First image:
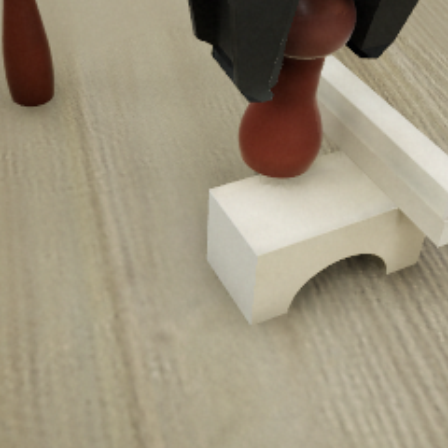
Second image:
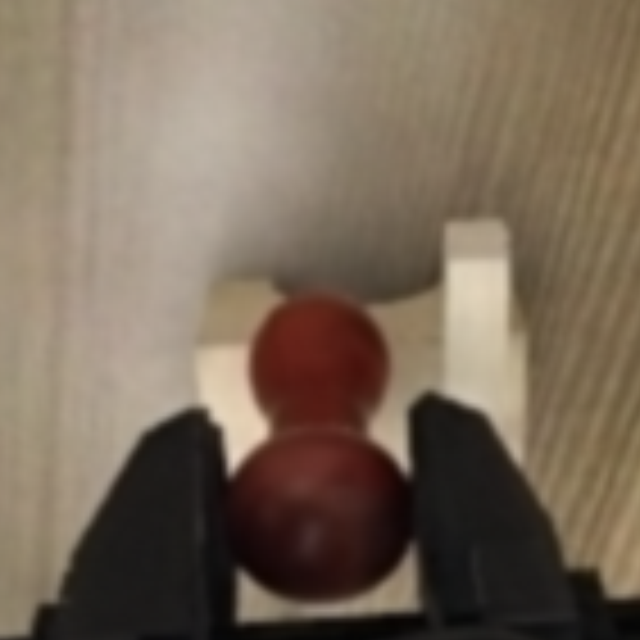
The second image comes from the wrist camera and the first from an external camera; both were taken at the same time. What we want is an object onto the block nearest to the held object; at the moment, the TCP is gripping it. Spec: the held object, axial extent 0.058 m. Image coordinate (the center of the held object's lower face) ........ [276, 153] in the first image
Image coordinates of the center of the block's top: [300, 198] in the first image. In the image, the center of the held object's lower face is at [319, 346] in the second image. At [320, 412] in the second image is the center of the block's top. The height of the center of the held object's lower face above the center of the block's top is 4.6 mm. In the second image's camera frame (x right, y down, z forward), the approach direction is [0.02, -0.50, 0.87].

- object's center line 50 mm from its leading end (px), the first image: [302, 6]
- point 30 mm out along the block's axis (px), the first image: [312, 112]
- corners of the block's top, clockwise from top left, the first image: [208, 188], [337, 150], [395, 208], [257, 255]
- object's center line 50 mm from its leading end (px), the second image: [319, 526]
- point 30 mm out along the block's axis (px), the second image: [317, 502]
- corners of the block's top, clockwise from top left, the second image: [192, 347], [440, 334], [442, 473], [210, 483]
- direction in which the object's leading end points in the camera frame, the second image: [0.01, -0.56, 0.83]
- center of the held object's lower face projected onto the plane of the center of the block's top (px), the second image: [319, 334]
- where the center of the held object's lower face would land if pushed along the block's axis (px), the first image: [275, 165]

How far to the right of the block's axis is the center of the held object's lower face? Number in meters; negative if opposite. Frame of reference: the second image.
-0.0007

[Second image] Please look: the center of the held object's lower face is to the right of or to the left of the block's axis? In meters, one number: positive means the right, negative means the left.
-0.0007

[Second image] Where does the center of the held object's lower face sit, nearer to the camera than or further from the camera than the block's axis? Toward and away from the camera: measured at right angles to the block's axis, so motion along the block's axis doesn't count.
nearer

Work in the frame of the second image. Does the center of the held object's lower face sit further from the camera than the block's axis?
no

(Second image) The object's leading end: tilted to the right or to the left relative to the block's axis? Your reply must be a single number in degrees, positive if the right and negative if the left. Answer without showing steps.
-1.2

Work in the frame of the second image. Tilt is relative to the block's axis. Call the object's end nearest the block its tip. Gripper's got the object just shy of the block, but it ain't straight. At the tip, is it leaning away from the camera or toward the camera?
Toward

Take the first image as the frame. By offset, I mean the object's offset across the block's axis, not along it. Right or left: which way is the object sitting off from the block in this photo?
left

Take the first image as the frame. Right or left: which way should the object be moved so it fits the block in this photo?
right
